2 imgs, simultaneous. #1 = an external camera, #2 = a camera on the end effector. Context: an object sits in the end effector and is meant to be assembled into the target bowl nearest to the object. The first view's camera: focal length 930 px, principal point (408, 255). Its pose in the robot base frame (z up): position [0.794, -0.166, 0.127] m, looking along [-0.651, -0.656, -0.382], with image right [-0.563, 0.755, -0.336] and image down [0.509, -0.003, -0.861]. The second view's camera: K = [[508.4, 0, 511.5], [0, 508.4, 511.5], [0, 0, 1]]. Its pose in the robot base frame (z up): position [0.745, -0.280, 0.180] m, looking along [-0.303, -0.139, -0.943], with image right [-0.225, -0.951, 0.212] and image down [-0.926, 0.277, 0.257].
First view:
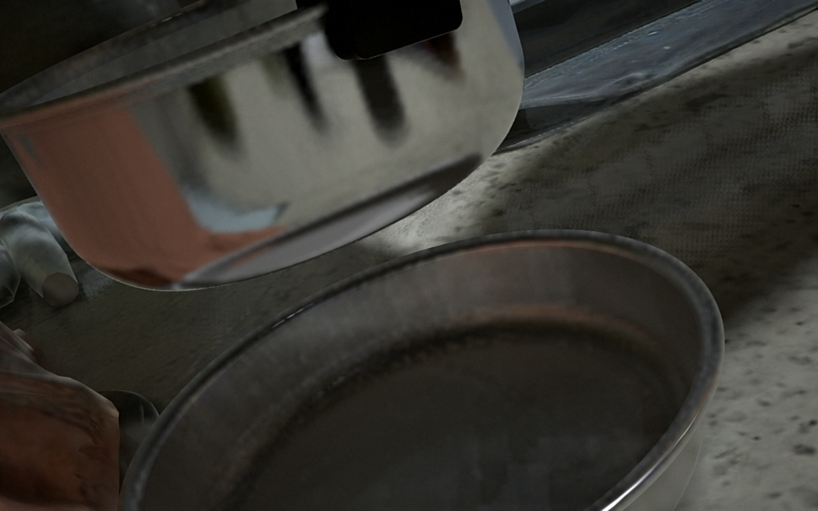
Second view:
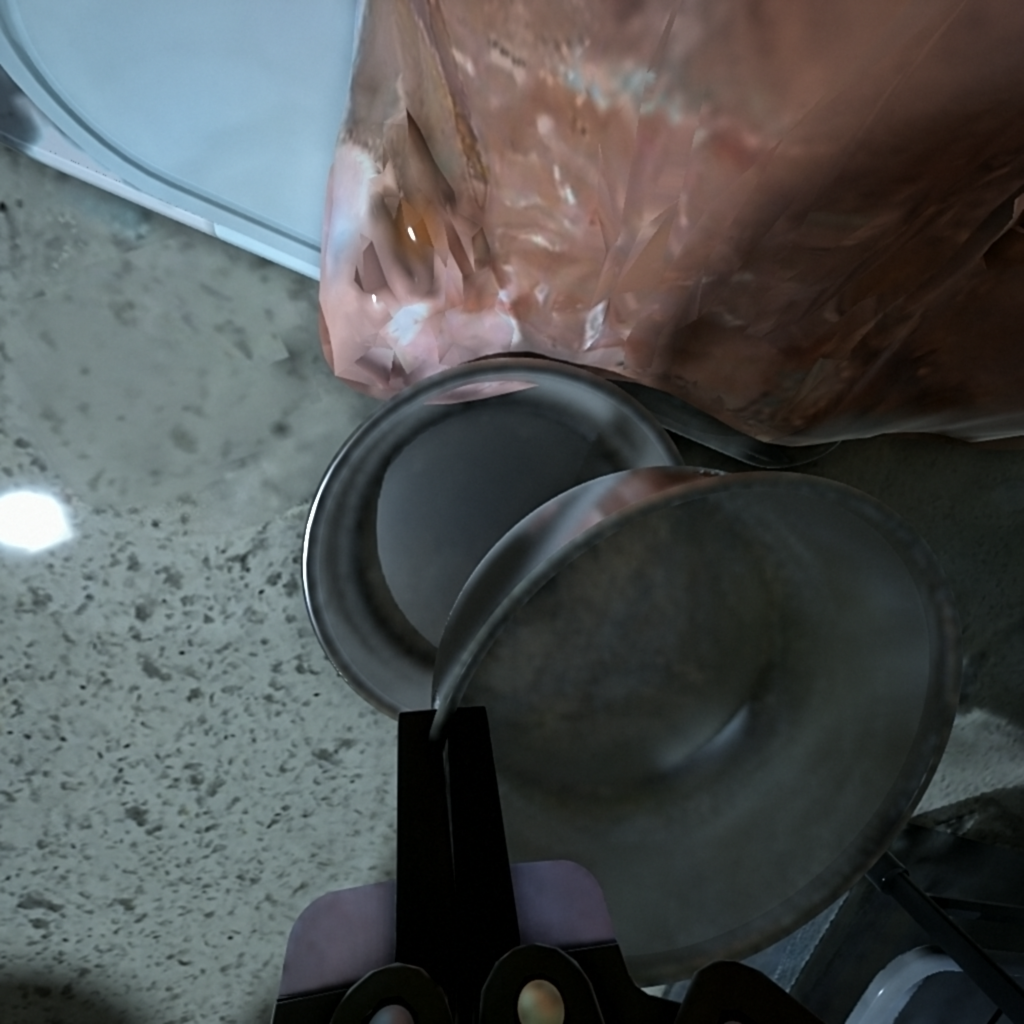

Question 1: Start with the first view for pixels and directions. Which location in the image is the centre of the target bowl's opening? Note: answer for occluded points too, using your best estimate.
(404, 377)
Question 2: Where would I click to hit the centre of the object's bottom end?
(316, 187)
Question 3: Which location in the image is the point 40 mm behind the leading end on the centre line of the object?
(243, 14)
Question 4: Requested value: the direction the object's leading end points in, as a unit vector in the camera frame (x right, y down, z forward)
[0.34, 0.86, 0.37]
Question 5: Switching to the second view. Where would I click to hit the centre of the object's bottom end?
(624, 650)
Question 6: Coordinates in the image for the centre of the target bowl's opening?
(517, 569)
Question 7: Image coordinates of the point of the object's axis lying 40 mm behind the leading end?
(713, 756)
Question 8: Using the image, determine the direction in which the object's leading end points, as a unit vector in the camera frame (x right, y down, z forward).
[-0.22, -0.26, 0.94]
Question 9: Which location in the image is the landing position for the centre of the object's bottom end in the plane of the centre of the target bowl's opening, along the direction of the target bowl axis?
(574, 588)
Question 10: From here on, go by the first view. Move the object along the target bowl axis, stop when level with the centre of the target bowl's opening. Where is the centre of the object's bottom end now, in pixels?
(380, 339)
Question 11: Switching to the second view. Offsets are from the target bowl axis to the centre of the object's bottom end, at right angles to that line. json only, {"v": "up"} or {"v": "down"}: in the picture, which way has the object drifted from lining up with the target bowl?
{"v": "down"}
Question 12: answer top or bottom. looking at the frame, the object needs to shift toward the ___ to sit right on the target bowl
top
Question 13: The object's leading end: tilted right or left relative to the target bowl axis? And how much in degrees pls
left, 1°
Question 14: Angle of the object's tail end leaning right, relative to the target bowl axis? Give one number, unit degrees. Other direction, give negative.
1
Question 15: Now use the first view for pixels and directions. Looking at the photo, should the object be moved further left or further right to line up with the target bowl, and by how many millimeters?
Further right, 1.7 mm
